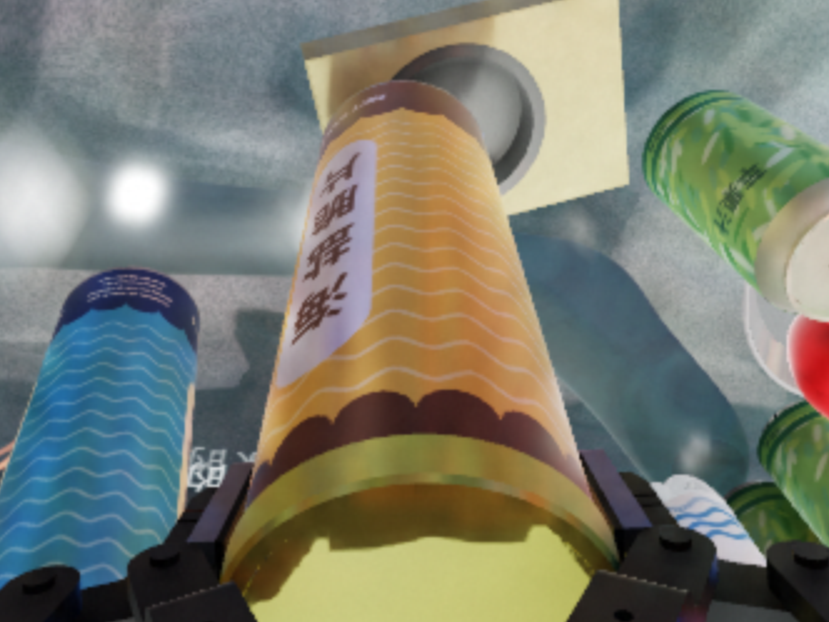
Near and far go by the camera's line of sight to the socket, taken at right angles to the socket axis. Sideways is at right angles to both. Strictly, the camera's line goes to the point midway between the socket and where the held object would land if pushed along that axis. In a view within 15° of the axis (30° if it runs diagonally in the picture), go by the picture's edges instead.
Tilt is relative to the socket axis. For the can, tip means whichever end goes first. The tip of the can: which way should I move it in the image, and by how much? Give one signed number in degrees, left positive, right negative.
8°
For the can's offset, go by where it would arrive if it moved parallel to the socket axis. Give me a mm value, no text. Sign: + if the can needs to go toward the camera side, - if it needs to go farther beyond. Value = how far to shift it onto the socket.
-17.8
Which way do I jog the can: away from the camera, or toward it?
away
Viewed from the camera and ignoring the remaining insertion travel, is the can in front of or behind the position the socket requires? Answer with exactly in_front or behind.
in_front
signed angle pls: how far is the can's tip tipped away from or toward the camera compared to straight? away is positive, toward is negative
+6°
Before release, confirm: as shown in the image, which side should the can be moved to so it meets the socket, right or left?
Right
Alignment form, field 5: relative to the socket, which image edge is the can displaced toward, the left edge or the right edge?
Left edge
